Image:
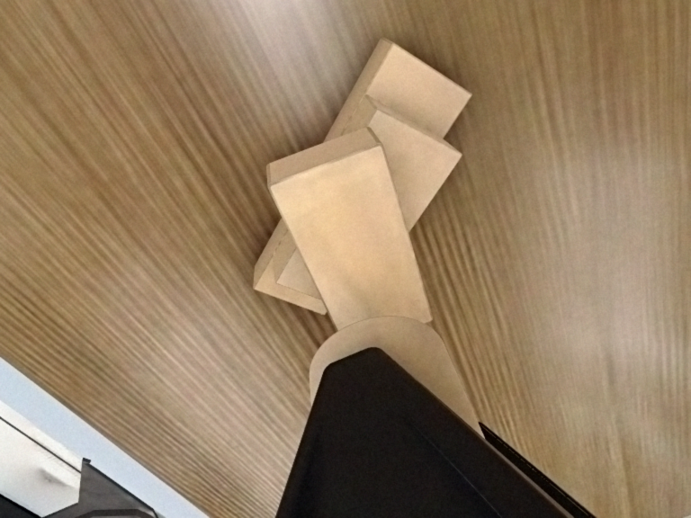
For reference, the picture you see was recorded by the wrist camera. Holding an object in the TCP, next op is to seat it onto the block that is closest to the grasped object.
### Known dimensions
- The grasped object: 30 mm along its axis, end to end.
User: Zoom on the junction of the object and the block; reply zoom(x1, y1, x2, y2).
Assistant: zoom(190, 70, 590, 470)
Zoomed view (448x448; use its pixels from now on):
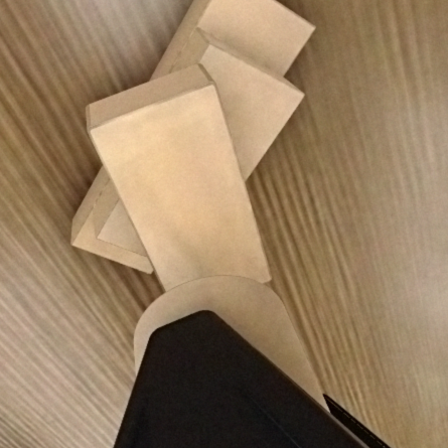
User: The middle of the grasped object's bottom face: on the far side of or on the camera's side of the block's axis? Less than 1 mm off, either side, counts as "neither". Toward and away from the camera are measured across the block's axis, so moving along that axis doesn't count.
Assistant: Far side
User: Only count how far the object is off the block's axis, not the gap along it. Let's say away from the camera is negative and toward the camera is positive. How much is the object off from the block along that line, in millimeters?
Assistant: -3.1 mm
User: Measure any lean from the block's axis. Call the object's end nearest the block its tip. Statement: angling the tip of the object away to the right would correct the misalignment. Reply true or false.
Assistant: false
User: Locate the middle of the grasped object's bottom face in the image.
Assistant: x=210, y=332
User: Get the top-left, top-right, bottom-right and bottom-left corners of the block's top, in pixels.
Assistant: x=86, y=127, x=217, y=78, x=272, y=280, x=172, y=316
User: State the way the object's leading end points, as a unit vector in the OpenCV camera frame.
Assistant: [-0.12, -0.54, 0.83]
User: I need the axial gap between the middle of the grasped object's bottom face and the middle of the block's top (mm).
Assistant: 35.5 mm
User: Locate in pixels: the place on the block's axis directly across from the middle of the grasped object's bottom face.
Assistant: x=227, y=315
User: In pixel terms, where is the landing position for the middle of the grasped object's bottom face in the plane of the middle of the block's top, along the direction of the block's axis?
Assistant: x=179, y=228
